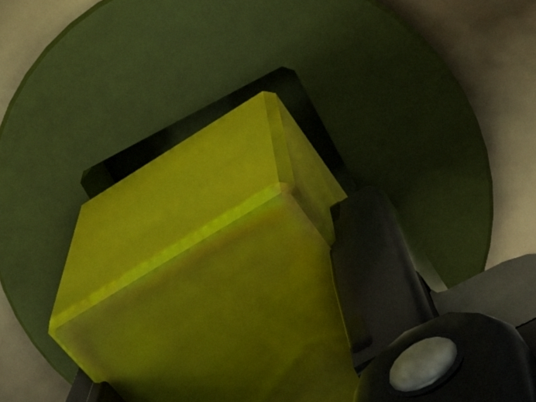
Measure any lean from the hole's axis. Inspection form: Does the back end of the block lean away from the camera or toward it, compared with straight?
The back end leans 11° away from the camera.

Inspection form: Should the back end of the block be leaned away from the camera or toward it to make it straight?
The back end should be leaned 11° toward the camera.

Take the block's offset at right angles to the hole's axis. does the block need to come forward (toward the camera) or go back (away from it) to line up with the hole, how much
back, 1.6 mm

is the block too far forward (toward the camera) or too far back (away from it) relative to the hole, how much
too far forward, 1.6 mm

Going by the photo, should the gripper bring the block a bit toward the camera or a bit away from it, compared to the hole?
A bit away from the camera, 1.6 mm.

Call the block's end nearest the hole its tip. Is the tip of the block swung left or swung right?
It's swung left.

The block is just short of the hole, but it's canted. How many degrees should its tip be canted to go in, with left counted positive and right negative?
-4°

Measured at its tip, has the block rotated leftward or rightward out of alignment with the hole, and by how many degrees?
Leftward, 4°

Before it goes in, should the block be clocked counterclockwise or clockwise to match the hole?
clockwise

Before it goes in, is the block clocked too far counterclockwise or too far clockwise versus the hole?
counterclockwise
